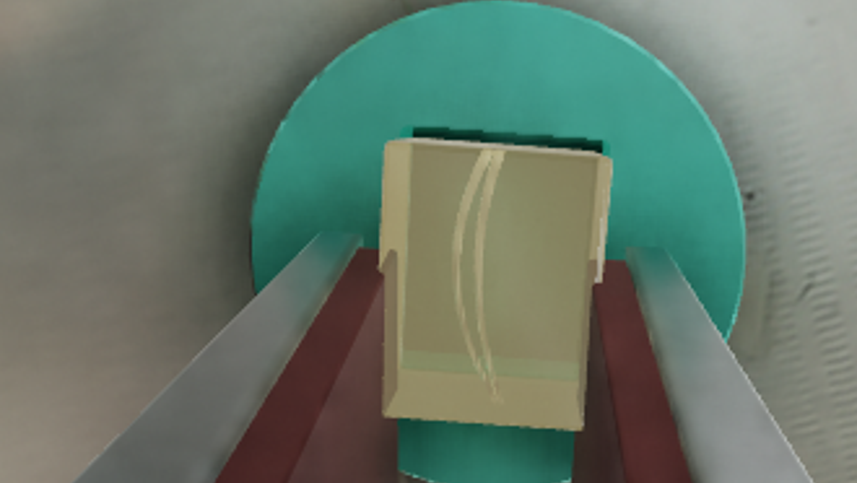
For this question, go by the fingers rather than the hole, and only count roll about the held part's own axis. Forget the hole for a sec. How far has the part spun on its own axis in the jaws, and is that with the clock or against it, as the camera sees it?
2 degrees with the clock
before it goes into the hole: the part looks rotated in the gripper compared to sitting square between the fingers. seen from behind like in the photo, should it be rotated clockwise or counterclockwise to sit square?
counterclockwise
